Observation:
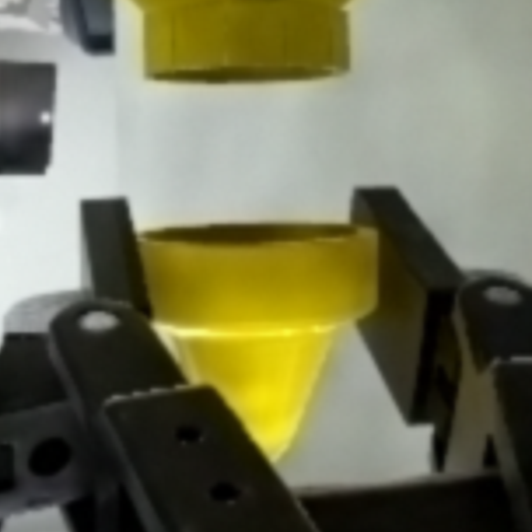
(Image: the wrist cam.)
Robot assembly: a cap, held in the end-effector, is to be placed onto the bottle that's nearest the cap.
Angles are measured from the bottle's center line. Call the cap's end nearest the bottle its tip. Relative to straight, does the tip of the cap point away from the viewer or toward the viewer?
toward

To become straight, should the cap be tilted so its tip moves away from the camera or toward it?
It should be tilted so its tip moves away from the camera.

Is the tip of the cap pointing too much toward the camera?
Yes
